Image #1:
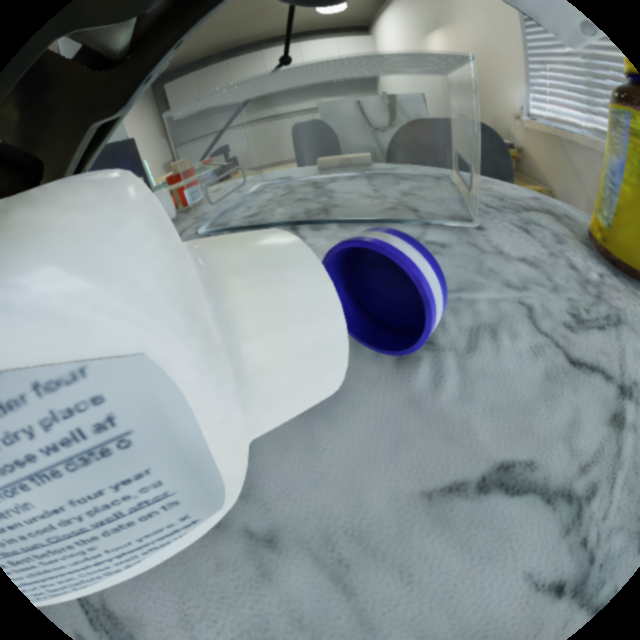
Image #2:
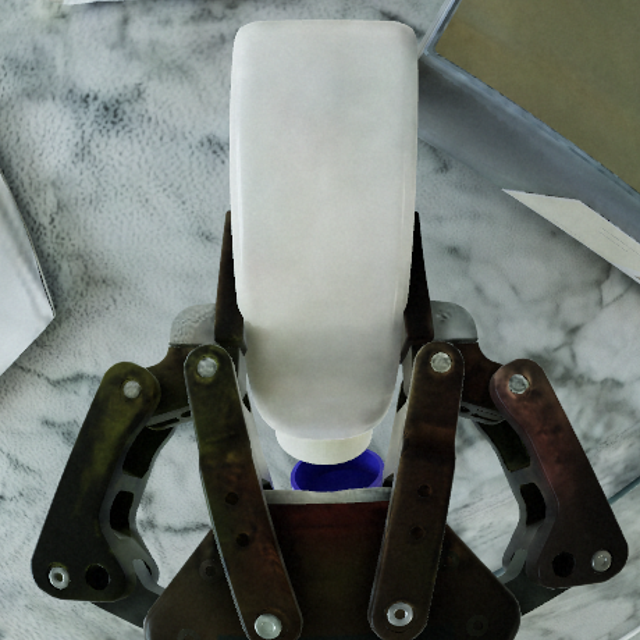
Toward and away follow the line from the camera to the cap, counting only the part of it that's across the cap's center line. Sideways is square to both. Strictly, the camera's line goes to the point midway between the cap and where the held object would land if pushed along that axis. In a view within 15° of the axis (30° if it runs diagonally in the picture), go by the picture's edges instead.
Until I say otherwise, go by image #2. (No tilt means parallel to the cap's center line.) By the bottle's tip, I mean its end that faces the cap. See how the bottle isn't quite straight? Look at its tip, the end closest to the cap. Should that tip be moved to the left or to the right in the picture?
Right
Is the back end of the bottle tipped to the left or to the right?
right
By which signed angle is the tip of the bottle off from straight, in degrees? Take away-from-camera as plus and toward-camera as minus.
+13.0°
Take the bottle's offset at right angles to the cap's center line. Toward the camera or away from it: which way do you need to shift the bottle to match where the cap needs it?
Away
